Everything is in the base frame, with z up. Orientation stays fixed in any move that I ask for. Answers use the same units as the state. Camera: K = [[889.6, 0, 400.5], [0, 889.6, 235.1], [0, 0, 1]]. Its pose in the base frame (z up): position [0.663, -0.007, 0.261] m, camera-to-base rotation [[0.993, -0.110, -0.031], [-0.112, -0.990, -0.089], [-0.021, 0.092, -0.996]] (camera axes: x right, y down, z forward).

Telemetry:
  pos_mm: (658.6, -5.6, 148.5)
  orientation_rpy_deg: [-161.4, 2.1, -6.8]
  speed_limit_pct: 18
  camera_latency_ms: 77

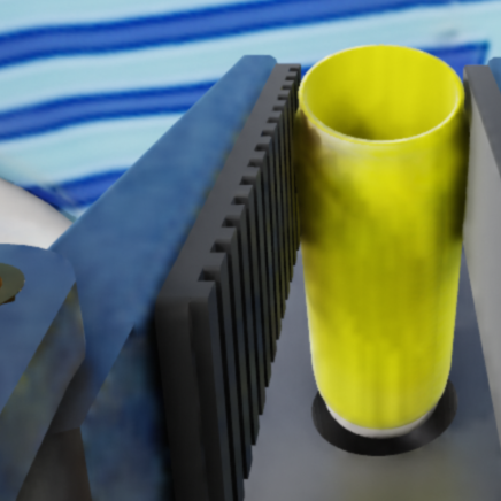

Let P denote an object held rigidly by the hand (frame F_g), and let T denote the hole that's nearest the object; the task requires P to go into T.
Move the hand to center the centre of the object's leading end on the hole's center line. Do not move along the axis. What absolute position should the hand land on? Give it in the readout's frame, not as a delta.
(658.7, -4.8, 146.7)
